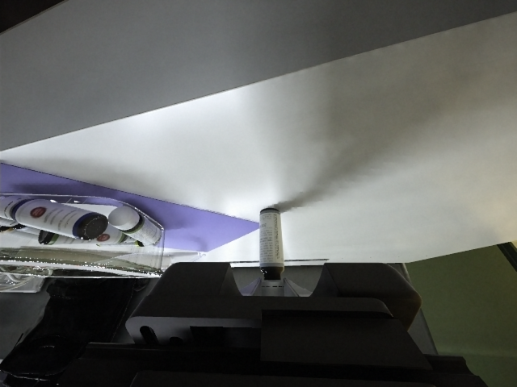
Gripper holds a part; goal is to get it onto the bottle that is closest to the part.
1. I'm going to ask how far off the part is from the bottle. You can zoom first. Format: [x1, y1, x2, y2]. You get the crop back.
[230, 240, 330, 340]
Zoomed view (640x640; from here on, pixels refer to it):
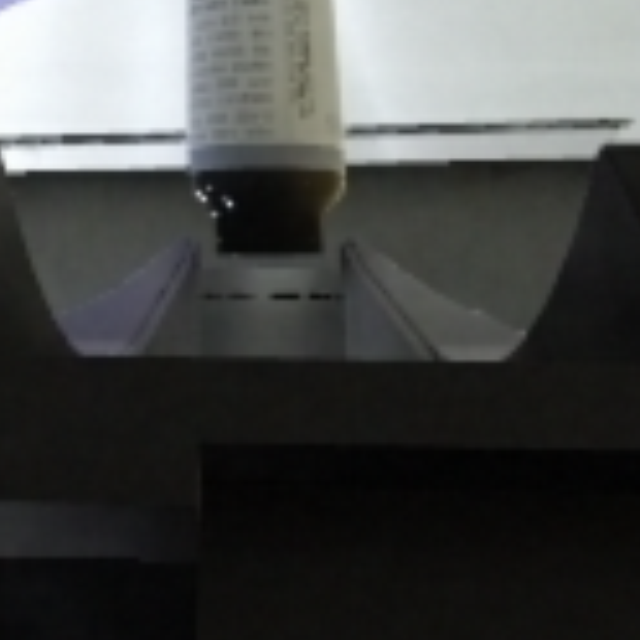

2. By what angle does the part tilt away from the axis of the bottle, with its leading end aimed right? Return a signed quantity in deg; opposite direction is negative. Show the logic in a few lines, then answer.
Leading end at x=270, y=269
10 mm back along its center line: x=272, y=351
If it were straight, that would be at x=273, y=351
The difference has a component of 0.8 px left
At about 7.19 px/mm, that's 0.8 / 7.19 = 0.1 mm
Its rear end leans asin(0.1 / 10) = 1° that way, so its leading end points right
Answer: 1

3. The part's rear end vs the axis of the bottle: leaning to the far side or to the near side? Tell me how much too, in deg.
Near side, 1°

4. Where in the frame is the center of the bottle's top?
x=269, y=255

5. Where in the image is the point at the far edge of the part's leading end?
x=270, y=271

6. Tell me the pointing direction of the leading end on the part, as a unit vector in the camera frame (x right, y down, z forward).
[0.01, -0.86, 0.51]

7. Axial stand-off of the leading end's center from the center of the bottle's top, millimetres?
1.9 mm

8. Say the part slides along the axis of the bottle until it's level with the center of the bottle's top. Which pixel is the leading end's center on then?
x=269, y=254
